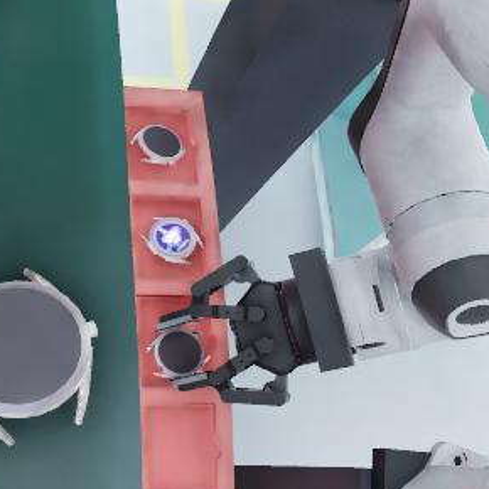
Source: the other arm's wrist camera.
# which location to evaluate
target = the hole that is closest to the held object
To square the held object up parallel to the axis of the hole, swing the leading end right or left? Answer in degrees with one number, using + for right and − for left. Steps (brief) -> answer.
Leading end at (177, 354)
10 mm back along its center line: (179, 352)
If it were straight, that would be at (180, 352)
The difference has a component of 0.6 px left
At about 1.05 px/mm, that's 0.6 / 1.05 = 0.6 mm
Its back end leans asin(0.6 / 10) = 3° that way, so its leading end points right
Answer: -3
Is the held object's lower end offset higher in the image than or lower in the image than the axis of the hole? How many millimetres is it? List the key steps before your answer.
Leading end at (177, 354), hole at (175, 340)
Gap along the axis ≈ 10.5 mm
Pushed straight in, it lands at (174, 356)
Its miss has a component of 15.8 px down in the image
Scale that way ≈ 1.02 px/mm
Offset = 15.8 / 1.02 = 15.5 mm
Answer: 15.5 mm lower
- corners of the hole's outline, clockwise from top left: (131, 293), (213, 296), (218, 387), (136, 387)
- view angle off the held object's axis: 16°
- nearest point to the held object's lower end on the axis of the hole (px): (178, 338)
